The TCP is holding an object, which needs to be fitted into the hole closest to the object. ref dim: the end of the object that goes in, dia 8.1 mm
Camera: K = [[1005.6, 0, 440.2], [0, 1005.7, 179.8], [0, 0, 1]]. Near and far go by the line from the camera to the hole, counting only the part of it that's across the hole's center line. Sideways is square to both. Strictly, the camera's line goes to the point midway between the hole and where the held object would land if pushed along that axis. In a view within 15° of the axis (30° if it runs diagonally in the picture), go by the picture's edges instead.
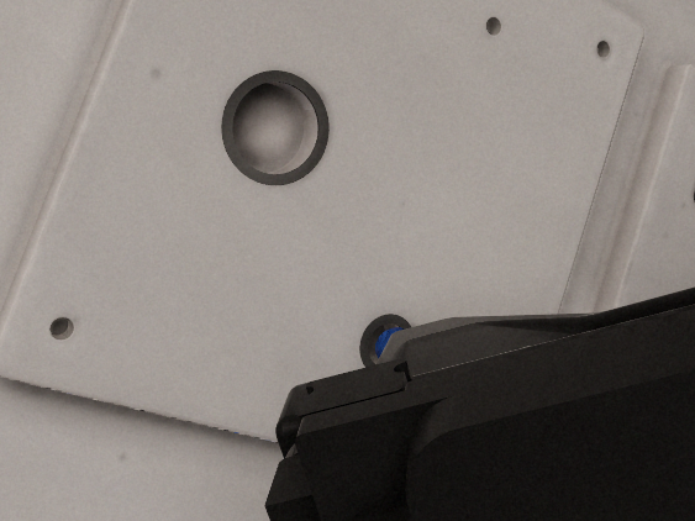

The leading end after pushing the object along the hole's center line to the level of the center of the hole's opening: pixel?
(387, 343)
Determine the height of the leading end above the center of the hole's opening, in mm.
3.4 mm
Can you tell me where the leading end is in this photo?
(395, 346)
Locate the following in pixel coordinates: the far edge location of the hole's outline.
(405, 352)
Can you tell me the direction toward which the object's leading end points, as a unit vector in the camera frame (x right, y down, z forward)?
[-0.29, -0.07, 0.95]
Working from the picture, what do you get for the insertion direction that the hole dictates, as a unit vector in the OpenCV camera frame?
[-0.53, -0.05, 0.85]
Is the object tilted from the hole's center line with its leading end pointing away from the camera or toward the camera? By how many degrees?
away, 12.9°
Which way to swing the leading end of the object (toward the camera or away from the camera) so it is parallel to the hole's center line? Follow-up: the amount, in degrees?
toward, 12.9°
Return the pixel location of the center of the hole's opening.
(387, 345)
